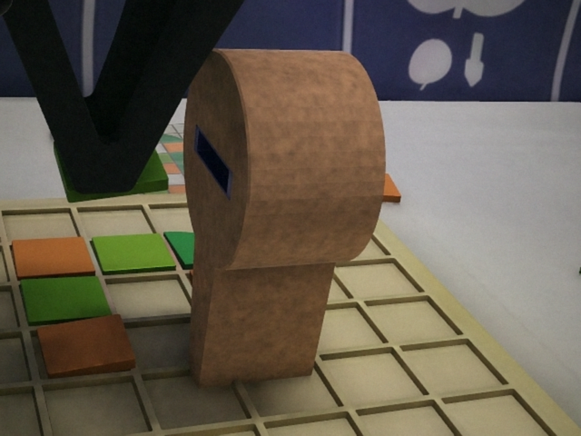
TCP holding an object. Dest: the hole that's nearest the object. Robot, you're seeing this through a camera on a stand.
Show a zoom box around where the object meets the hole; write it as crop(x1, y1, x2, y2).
crop(40, 50, 280, 290)
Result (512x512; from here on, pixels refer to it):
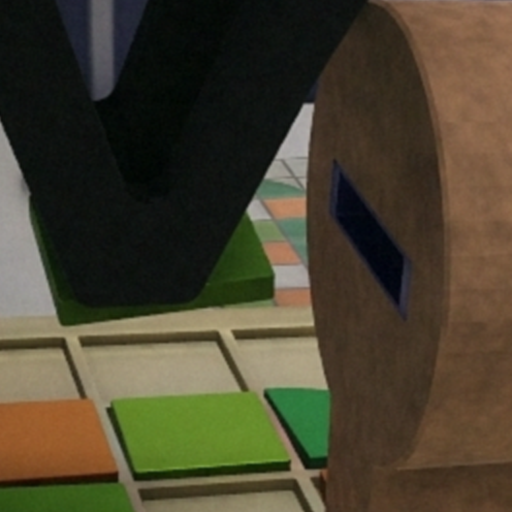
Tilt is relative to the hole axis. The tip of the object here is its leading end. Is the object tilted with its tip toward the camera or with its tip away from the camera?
It's tilted 3° with its tip toward the camera.
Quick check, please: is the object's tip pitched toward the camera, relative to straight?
Yes
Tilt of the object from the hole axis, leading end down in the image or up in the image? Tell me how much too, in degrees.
Up, 5°
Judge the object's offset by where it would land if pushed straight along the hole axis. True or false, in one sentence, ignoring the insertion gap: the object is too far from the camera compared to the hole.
True, it is too far from the camera.
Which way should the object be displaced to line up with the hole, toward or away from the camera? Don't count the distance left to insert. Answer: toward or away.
toward
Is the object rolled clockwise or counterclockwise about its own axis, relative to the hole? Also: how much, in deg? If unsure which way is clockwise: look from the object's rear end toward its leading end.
Clockwise, 7°
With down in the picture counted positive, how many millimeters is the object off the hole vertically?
-0.8 mm
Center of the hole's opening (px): [368, 236]
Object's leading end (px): [252, 233]
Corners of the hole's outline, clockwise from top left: [339, 170], [404, 258], [399, 307], [335, 216]
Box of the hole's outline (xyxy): [335, 170, 404, 307]
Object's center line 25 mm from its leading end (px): [52, 255]
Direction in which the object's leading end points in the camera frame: [0.94, -0.13, 0.31]
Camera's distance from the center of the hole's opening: 26.5 cm
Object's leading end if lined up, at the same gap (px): [257, 239]
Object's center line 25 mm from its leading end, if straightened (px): [52, 238]
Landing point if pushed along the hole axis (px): [361, 230]
